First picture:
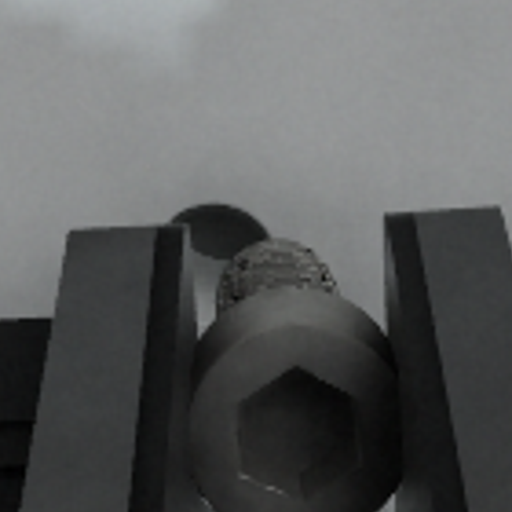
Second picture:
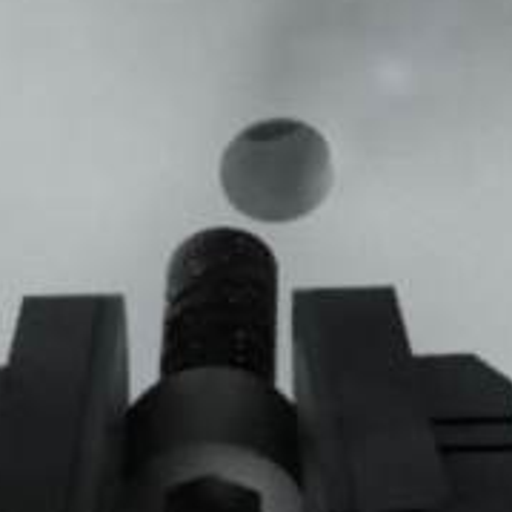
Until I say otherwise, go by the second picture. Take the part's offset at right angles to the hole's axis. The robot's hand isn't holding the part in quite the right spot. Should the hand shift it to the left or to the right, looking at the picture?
It should shift it to the right.
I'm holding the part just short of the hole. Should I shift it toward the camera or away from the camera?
I should shift it toward the camera.
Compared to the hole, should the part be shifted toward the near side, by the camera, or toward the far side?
Toward the near side, 1 mm.
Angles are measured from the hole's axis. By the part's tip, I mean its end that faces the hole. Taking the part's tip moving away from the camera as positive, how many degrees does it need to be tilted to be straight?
3.9°
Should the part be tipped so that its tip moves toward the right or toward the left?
Its tip should move toward the left.
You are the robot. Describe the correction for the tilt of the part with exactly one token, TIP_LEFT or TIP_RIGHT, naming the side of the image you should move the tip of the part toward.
TIP_LEFT
